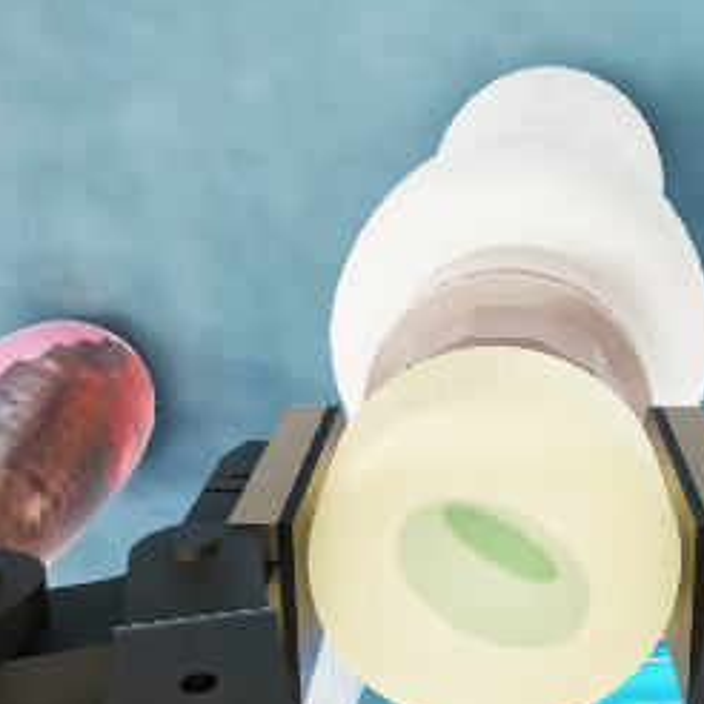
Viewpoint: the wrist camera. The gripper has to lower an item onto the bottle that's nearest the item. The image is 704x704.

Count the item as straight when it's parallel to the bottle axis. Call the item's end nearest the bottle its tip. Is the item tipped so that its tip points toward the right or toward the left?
Its tip points toward the left.
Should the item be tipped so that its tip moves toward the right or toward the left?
Its tip should move toward the right.
